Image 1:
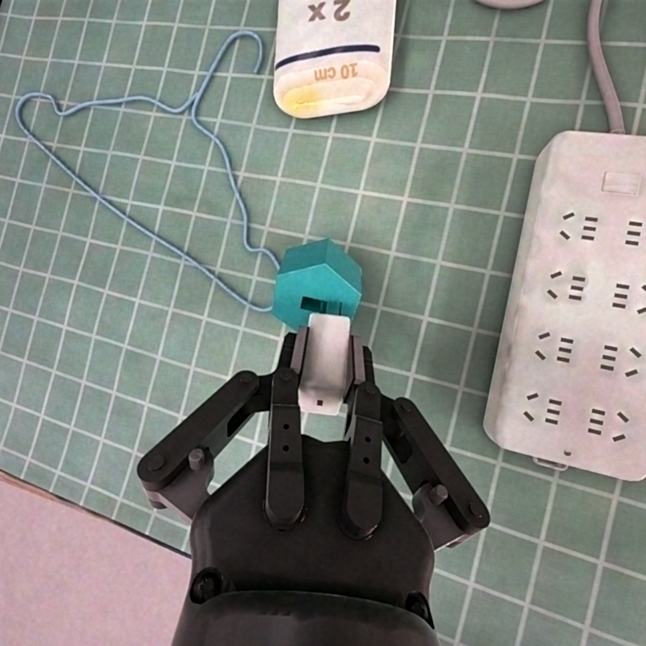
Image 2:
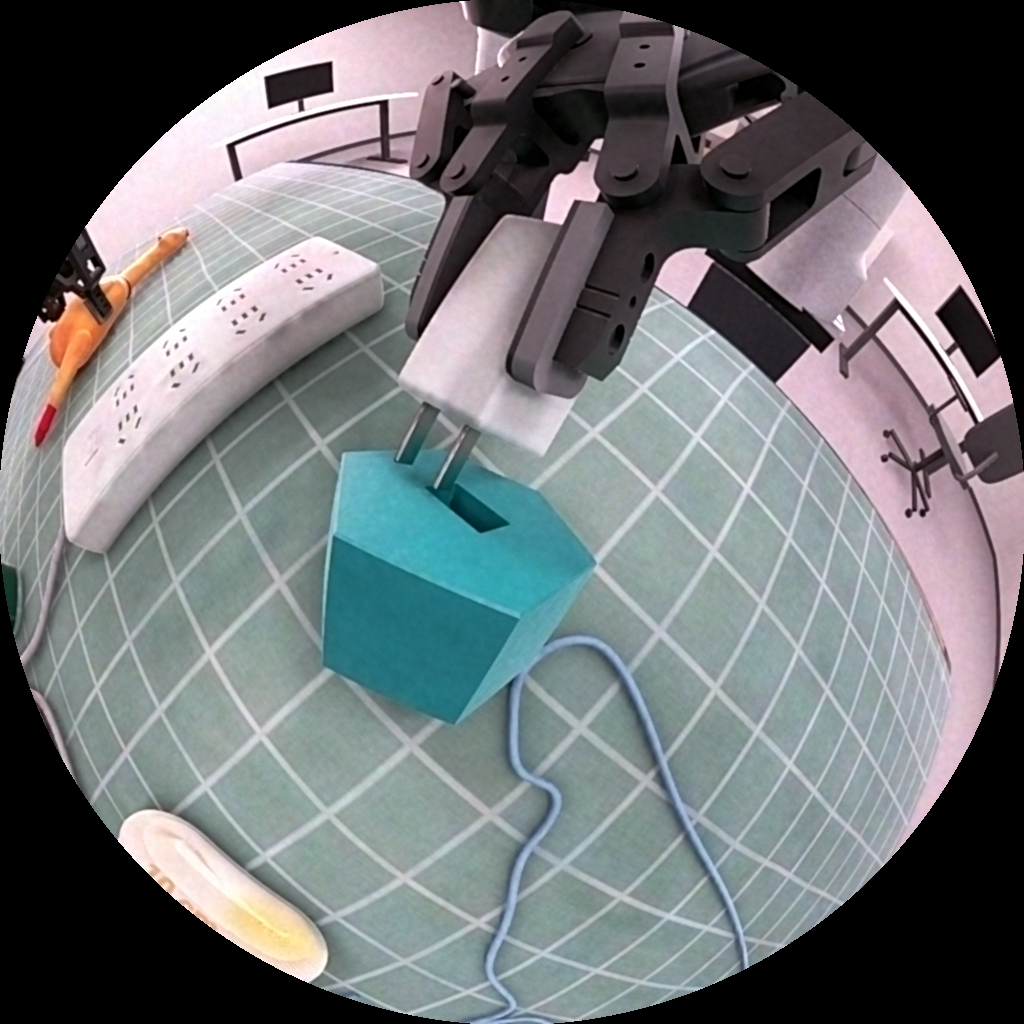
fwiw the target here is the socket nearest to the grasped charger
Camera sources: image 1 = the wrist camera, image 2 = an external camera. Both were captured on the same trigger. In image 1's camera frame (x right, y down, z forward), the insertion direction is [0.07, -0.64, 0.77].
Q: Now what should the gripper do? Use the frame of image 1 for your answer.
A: Swing the grasped charger's tail end 14.4° toward the camera, pivoting on its leading end. Roll it 8.2° clockwise, as seen from its tail end. Shift the grasped charger 11 mm left and 5 mm away from the camera. Then guide it straight in.
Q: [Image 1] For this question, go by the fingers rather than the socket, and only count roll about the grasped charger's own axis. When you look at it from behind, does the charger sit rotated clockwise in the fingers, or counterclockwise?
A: counterclockwise
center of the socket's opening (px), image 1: [314, 305]
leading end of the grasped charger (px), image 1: [331, 303]
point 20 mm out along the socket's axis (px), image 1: [311, 323]
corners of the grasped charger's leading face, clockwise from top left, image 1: [321, 299], [342, 301], [341, 307], [320, 305]
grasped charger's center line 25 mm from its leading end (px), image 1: [327, 333]
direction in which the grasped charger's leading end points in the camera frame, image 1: [0.10, -0.81, 0.58]
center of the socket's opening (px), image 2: [466, 505]
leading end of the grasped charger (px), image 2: [420, 476]
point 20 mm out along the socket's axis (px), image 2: [498, 424]
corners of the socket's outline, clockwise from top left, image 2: [423, 486], [456, 482], [511, 524], [480, 533]
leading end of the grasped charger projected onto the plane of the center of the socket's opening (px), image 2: [418, 484]
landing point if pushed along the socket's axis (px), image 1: [331, 301]
